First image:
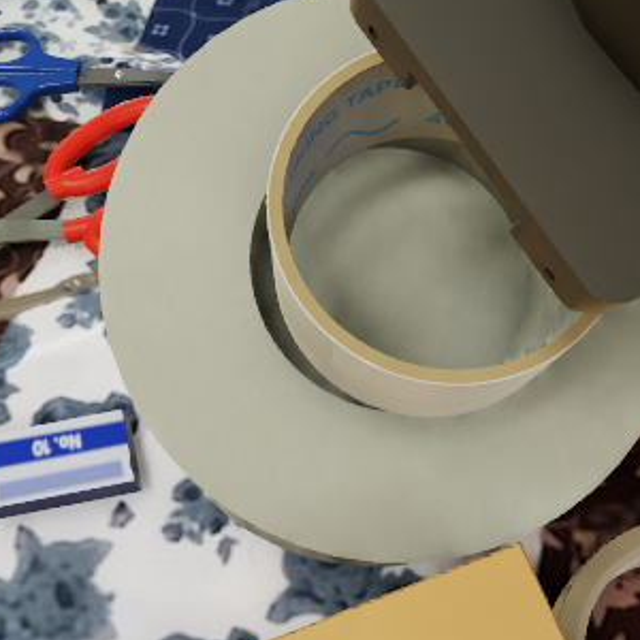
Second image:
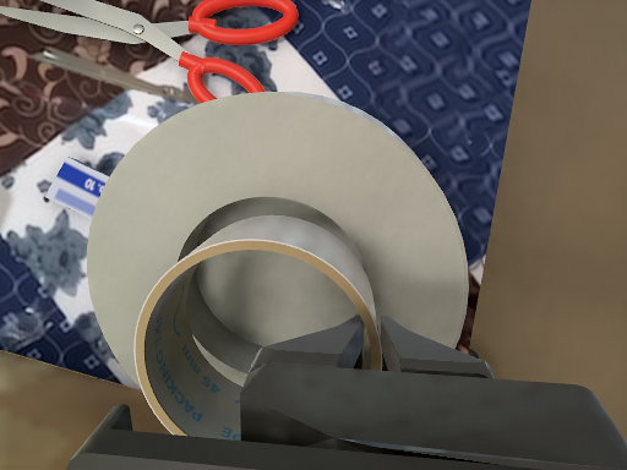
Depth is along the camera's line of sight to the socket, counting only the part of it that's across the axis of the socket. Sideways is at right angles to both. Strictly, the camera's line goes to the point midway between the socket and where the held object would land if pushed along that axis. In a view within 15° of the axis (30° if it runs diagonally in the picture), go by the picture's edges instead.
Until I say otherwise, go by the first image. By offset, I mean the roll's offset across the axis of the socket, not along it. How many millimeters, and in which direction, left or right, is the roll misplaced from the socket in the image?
6.5 mm, right

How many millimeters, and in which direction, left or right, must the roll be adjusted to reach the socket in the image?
6.5 mm, left

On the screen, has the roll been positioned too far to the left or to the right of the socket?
It has been positioned too far to the right.

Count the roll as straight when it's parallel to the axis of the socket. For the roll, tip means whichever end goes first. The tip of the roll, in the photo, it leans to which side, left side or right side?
right

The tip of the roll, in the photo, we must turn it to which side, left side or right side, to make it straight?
left

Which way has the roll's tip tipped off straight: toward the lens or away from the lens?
Toward the lens, by 4°.

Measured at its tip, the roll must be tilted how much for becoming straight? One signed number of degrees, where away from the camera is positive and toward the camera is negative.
+4°
